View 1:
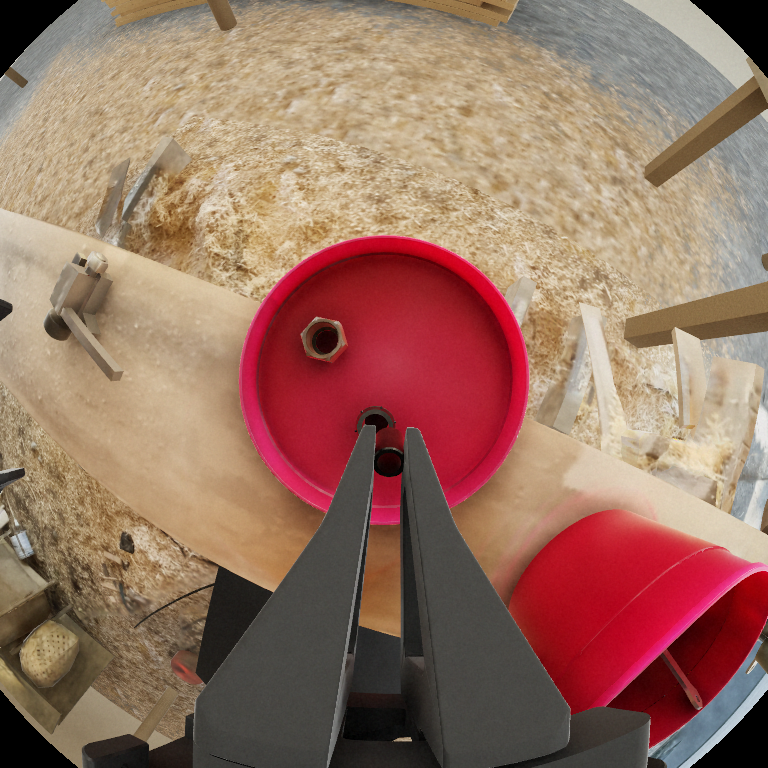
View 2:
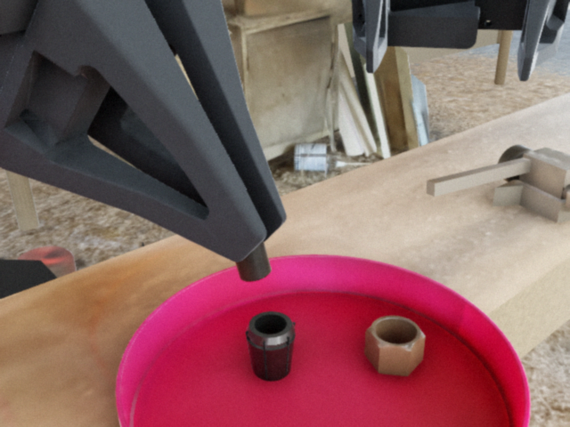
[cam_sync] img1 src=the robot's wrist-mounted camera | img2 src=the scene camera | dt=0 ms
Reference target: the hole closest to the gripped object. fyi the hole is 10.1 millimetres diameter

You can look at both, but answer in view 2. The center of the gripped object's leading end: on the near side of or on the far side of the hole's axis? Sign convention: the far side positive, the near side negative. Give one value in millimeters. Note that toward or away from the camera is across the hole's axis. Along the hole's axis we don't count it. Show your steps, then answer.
Leading end at (256, 274), hole at (270, 324)
Gap along the axis ≈ 20.9 mm
Pushed straight in, it lands at (258, 332)
Its miss has a component of 7.3 px to the near side
Scale that way ≈ 1.97 px/mm
Offset = 7.3 / 1.97 = 3.7 mm
So: -3.7

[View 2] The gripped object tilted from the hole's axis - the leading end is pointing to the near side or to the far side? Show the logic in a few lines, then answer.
Leading end at (256, 274)
10 mm back along its center line: (247, 243)
If it were straight, that would be at (254, 244)
The difference has a component of 2.2 px to the far side
At about 1.69 px/mm, that's 2.2 / 1.69 = 1.3 mm
Its tail end leans asin(1.3 / 10) = 7° that way, so its leading end points to the near side
So: near side

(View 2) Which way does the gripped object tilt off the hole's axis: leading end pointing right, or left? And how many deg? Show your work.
Leading end at (256, 274)
10 mm back along its center line: (247, 243)
If it were straight, that would be at (254, 244)
The difference has a component of 7.6 px left
At about 3.49 px/mm, that's 7.6 / 3.49 = 2.2 mm
Its tail end leans asin(2.2 / 10) = 13° that way, so its leading end points right
So: 13 degrees right
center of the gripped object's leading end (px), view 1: (389, 440)
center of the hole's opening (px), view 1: (375, 427)
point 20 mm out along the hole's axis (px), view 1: (373, 435)
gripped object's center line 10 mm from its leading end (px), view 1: (389, 455)
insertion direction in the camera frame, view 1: [0.01, -0.01, 1.00]
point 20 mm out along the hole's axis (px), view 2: (268, 269)
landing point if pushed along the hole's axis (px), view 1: (388, 431)

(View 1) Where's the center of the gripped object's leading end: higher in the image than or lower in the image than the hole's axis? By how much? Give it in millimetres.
1.5 mm lower

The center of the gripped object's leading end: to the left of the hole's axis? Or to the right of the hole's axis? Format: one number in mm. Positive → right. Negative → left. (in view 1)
+5.1
